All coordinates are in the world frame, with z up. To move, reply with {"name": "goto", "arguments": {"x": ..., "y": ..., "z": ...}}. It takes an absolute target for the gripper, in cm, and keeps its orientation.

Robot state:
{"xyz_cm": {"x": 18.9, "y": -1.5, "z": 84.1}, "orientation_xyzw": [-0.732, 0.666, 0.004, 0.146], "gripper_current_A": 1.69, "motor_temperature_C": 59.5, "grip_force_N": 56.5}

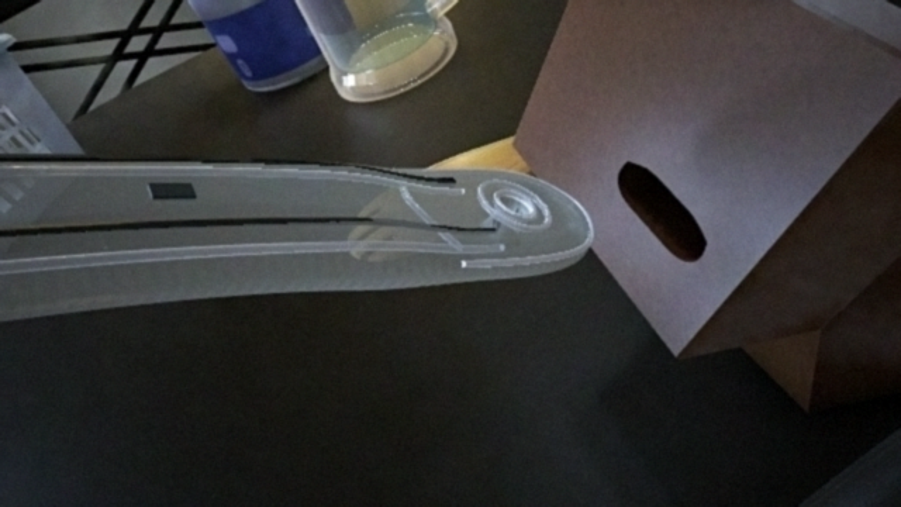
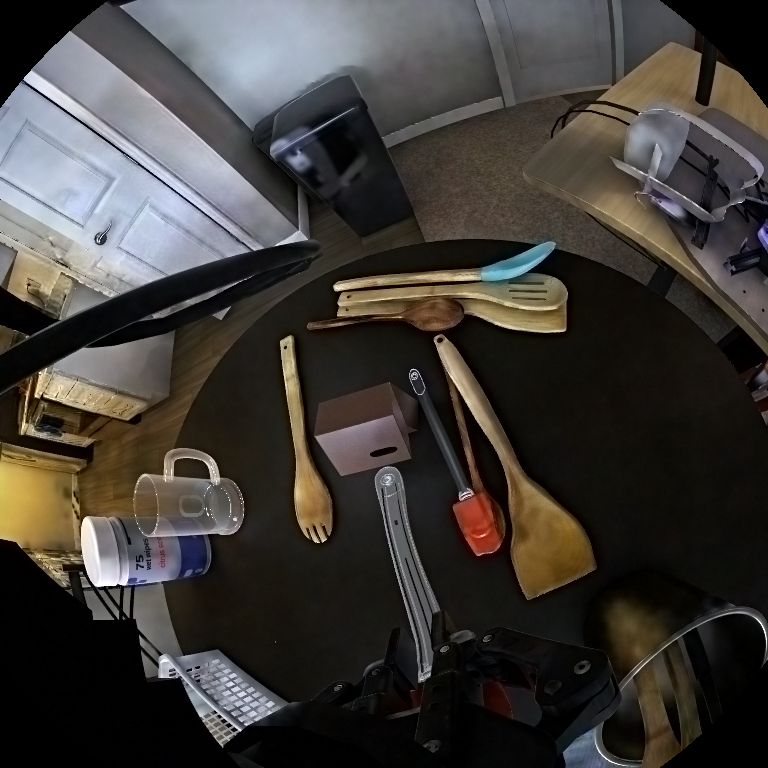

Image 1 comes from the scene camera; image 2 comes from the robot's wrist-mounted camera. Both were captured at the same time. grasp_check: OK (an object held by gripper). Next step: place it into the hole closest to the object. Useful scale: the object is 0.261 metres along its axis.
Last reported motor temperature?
59.5 C

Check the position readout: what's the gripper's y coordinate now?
-1.5 cm

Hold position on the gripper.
{"name": "goto", "arguments": {"x": 18.9, "y": -1.5, "z": 84.1}}
